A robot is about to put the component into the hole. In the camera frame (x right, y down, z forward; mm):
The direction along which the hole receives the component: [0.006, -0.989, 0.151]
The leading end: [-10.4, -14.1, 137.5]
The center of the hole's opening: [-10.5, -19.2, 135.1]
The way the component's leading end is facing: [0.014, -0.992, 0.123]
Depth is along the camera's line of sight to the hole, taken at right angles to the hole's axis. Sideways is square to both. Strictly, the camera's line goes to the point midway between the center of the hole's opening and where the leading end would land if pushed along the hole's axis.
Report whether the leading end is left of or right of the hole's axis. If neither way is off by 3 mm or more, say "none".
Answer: none
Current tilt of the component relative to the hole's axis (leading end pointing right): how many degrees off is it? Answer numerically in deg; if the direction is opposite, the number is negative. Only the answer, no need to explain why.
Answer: 0.4
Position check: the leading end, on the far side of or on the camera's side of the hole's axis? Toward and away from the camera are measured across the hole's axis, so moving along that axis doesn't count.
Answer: Far side
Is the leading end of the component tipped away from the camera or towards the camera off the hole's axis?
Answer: Towards
